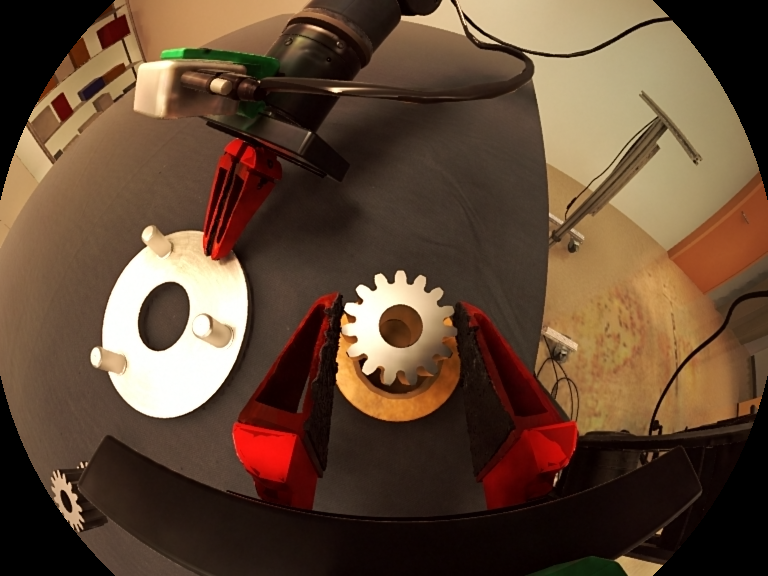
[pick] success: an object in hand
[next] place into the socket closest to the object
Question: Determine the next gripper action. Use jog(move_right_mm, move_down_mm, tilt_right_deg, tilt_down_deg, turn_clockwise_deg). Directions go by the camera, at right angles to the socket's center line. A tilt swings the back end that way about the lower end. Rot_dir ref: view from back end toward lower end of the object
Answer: jog(6.0, 3.0, 3, -6, 0)
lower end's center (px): (394,336)
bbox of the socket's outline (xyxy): [357, 314, 438, 393]
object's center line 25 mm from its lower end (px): (400,325)
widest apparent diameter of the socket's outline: 82 px
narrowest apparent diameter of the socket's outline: 79 px
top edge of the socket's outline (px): (398,313)
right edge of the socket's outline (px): (438,352)
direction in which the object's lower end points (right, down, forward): [-0.06, 0.31, 0.95]
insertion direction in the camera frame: [-0.10, 0.41, 0.91]
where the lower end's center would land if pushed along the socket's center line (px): (387,347)
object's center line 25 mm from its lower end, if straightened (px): (403,319)
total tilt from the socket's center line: 6°
